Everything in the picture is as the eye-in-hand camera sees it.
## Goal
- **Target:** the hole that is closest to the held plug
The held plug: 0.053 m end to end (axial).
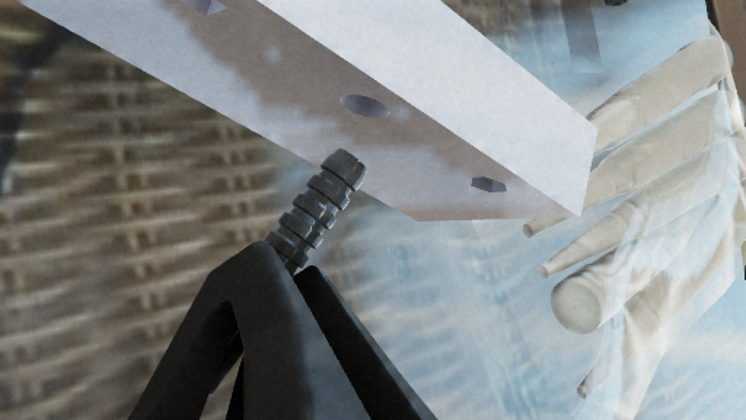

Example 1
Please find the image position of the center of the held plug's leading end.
x=353, y=157
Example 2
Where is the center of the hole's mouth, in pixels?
x=364, y=106
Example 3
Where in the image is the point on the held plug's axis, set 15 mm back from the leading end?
x=308, y=218
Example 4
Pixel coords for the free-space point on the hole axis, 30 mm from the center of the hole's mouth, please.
x=324, y=248
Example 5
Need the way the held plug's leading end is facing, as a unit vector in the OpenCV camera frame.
[0.58, -0.80, 0.14]
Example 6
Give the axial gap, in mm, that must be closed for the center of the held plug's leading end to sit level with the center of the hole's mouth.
10 mm
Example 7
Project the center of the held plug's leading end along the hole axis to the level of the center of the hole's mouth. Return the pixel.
x=366, y=112
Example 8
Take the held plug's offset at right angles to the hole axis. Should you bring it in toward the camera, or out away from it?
In toward the camera
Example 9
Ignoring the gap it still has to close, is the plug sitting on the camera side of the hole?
No
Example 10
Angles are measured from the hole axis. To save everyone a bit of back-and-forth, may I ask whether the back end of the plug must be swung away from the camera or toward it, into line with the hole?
Toward
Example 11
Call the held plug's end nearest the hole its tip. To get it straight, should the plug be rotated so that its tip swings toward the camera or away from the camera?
Away from the camera
